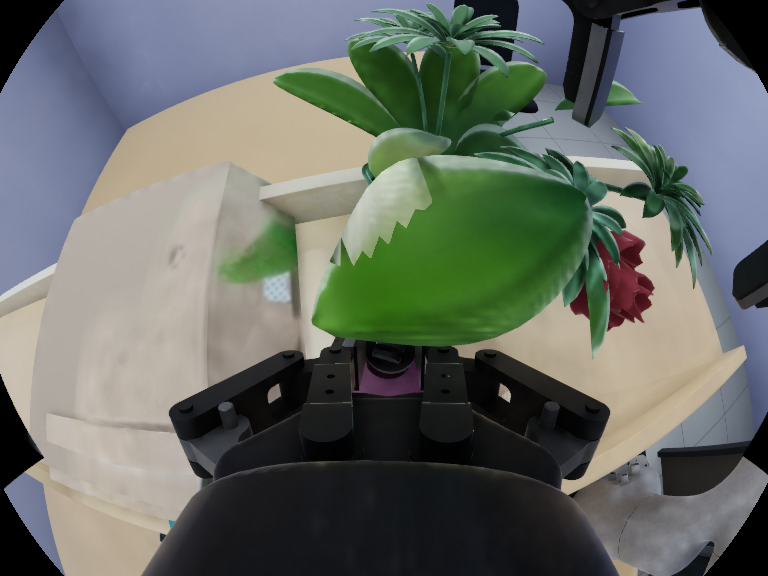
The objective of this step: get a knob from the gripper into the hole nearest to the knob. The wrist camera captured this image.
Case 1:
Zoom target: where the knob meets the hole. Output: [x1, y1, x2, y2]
[340, 300, 440, 400]
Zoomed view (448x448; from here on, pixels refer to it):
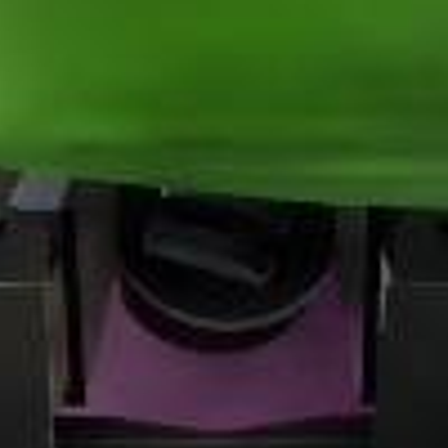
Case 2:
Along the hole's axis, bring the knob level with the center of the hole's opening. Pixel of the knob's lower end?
[226, 263]
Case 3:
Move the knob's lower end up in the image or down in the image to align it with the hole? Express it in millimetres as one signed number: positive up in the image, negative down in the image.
0.5
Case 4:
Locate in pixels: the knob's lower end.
[226, 232]
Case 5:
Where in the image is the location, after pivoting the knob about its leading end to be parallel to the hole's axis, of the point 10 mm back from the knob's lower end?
[225, 215]
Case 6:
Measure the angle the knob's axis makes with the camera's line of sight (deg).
13
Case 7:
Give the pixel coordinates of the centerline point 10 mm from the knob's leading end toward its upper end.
[225, 214]
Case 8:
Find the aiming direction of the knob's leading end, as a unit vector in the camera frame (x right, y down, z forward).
[0.03, 0.43, 0.90]
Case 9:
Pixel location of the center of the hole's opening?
[214, 260]
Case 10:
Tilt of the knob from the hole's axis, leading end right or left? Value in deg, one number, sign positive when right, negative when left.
0
